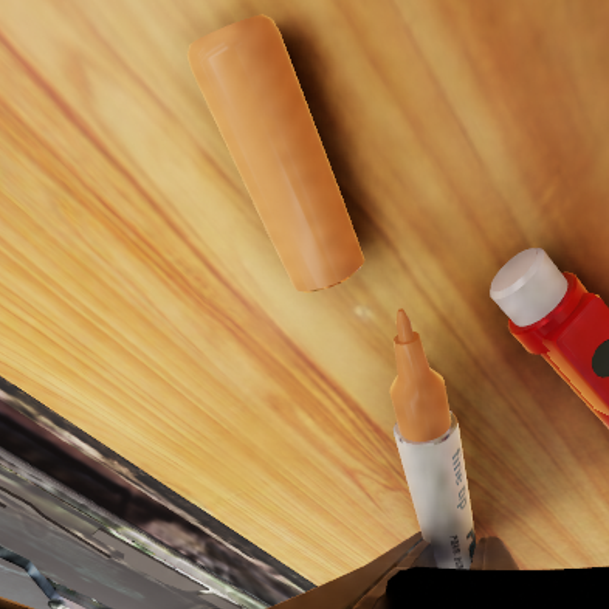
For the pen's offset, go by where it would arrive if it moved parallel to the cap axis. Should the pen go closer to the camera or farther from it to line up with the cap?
Farther
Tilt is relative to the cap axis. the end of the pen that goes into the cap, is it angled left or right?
right
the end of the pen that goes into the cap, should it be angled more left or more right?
left
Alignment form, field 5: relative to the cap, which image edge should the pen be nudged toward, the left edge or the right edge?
Left edge
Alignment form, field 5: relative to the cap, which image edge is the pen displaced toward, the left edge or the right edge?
Right edge
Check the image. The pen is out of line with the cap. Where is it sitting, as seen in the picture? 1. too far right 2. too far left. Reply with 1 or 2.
1
